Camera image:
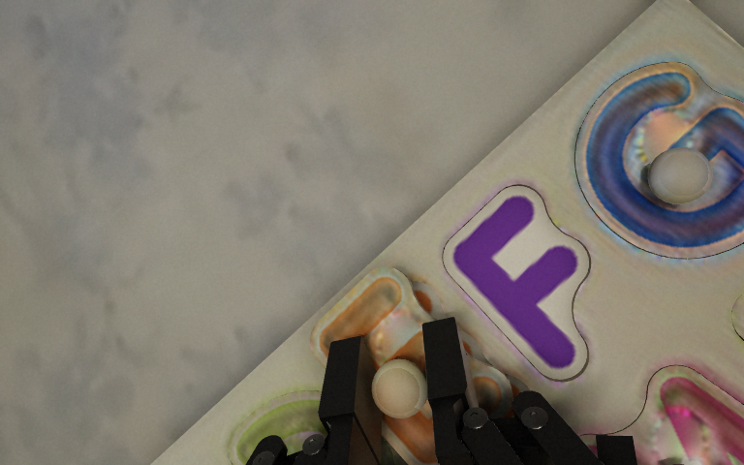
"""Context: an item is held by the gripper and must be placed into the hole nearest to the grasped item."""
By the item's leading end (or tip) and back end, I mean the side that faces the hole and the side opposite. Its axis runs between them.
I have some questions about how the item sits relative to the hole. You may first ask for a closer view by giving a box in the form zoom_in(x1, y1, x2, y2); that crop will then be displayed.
zoom_in(170, 55, 580, 465)
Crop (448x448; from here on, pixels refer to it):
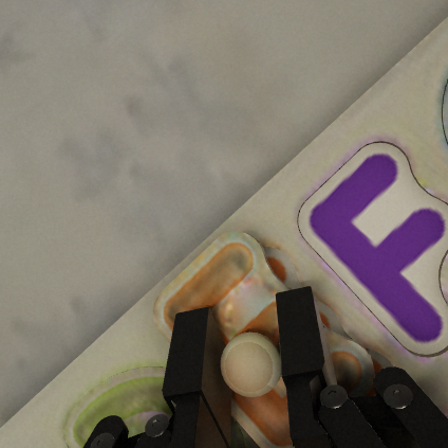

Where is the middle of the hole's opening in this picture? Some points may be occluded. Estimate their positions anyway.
(288, 350)

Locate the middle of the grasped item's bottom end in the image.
(260, 339)

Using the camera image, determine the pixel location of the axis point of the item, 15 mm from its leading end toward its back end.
(248, 349)

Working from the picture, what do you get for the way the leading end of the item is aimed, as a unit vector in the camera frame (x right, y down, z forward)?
[0.22, 0.11, 0.97]

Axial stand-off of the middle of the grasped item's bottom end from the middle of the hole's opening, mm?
Unclear from nearly end-on: roughly 0 to 14 mm. A side view would help.

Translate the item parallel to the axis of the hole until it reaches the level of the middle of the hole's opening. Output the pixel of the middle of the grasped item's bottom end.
(265, 332)

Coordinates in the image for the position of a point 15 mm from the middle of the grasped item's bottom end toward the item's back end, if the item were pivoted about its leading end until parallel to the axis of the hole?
(248, 354)

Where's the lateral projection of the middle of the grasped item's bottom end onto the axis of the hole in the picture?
(284, 358)

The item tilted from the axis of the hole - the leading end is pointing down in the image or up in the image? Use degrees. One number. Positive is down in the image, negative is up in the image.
3

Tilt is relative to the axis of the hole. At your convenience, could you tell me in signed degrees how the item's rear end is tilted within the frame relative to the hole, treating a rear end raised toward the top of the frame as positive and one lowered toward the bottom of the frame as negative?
+3°

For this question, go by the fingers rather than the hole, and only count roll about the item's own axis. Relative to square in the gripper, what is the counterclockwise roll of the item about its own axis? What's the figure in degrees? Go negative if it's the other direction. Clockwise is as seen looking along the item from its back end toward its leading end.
32

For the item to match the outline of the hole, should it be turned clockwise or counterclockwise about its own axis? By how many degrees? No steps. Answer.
Clockwise, 1 degree

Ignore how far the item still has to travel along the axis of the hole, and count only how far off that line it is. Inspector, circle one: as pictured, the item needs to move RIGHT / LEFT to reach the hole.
Right

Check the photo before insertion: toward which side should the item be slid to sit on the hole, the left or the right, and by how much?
The right, 5.3 mm

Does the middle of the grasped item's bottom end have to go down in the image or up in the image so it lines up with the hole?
Down
